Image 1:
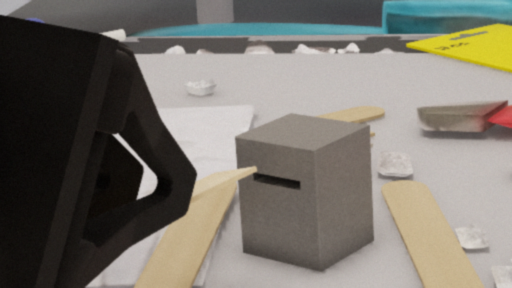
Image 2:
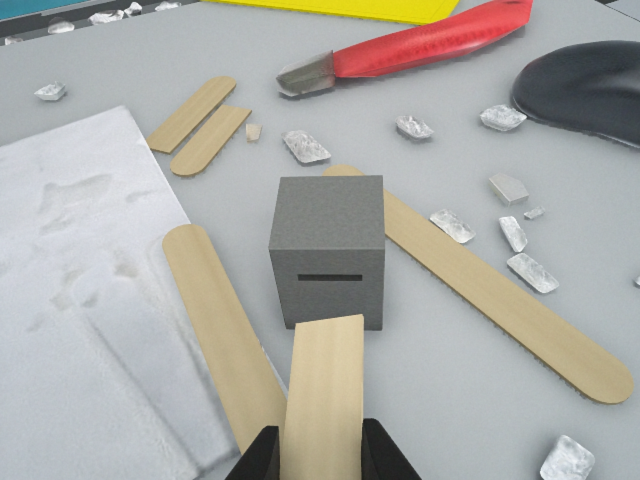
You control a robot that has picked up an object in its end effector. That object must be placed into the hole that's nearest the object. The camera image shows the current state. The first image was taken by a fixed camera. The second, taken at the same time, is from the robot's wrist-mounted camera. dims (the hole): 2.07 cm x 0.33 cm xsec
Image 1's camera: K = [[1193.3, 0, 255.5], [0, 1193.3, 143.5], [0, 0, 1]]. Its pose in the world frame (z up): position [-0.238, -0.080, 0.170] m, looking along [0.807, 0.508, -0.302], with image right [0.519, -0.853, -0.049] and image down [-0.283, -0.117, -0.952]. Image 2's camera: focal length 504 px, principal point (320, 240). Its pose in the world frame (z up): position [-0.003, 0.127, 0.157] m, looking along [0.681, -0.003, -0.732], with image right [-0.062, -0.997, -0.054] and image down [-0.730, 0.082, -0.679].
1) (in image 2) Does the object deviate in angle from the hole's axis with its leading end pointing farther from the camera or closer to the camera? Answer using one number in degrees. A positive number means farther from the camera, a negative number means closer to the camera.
-1
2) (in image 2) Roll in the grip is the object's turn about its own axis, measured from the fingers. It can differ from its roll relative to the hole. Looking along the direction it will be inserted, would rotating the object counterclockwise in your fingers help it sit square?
No
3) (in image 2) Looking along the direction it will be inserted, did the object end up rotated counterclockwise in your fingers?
Yes
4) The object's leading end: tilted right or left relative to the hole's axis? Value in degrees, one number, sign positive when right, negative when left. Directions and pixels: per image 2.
0
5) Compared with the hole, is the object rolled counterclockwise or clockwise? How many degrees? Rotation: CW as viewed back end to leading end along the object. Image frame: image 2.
16° counterclockwise
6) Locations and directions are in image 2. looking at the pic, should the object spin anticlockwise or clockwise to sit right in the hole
clockwise
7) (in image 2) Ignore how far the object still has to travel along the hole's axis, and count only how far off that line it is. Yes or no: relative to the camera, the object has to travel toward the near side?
No
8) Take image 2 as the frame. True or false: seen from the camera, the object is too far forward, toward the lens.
True
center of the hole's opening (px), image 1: (276, 181)
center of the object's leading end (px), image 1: (235, 171)
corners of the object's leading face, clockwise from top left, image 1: (214, 172), (255, 166), (257, 170), (216, 177)
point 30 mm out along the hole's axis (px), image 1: (221, 207)
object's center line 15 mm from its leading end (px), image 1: (206, 186)
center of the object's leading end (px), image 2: (329, 320)
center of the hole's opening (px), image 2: (329, 277)
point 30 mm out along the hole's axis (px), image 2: (324, 362)
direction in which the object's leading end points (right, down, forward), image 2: [0.06, -0.75, 0.66]
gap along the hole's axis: 23.3 mm
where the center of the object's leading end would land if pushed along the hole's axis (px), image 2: (332, 255)
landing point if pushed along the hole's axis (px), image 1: (278, 152)
